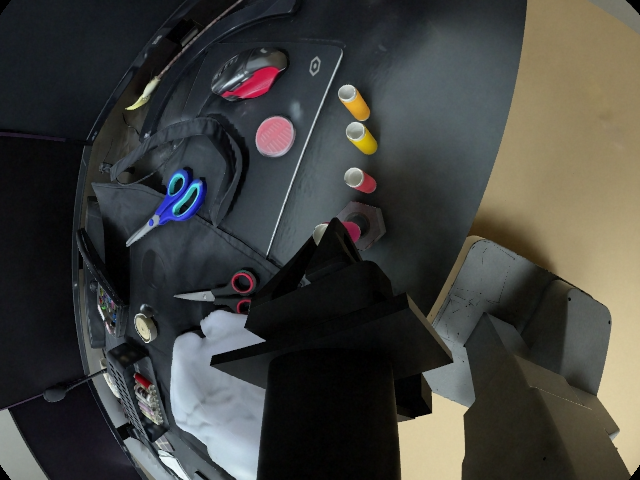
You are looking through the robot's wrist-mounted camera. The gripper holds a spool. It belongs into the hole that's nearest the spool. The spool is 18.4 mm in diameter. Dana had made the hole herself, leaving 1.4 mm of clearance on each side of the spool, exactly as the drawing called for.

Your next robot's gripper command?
Shift the spool 5 mm toward the top of the picture and 1 mm further from the camera. Then push it straight in.

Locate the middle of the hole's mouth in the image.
(356, 225)

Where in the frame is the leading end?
(351, 232)

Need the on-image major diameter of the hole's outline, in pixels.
23 px

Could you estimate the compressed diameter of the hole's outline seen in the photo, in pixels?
22 px

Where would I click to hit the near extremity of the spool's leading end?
(360, 231)

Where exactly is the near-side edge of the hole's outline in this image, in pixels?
(367, 224)

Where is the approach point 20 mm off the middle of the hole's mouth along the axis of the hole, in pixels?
(350, 226)

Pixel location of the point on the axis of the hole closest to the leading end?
(349, 226)

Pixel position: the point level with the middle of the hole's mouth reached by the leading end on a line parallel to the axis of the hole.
(358, 231)
